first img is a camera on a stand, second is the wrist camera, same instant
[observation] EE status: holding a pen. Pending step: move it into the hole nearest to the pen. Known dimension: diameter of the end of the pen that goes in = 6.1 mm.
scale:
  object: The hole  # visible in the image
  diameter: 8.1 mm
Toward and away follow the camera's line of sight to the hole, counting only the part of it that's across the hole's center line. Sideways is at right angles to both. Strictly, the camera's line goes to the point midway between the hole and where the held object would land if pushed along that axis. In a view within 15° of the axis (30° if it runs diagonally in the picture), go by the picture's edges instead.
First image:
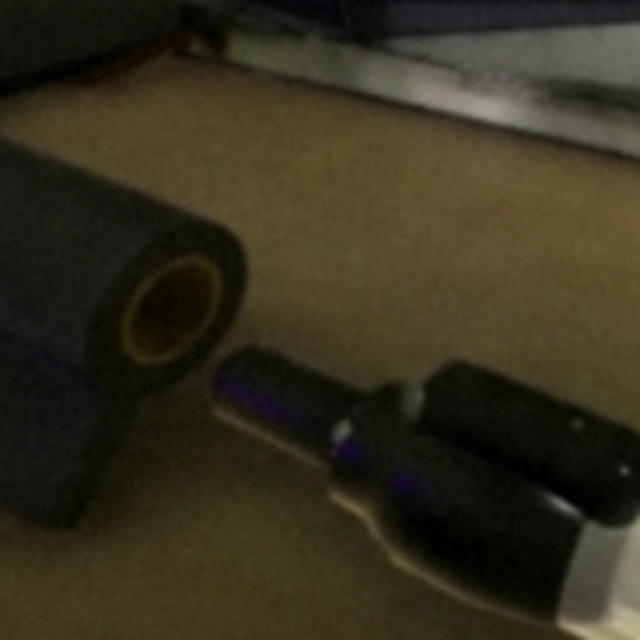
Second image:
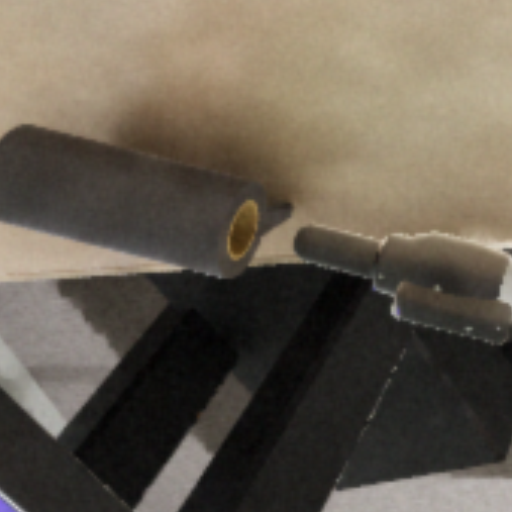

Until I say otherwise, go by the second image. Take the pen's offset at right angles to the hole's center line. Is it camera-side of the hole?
No.
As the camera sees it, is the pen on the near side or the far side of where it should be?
the far side
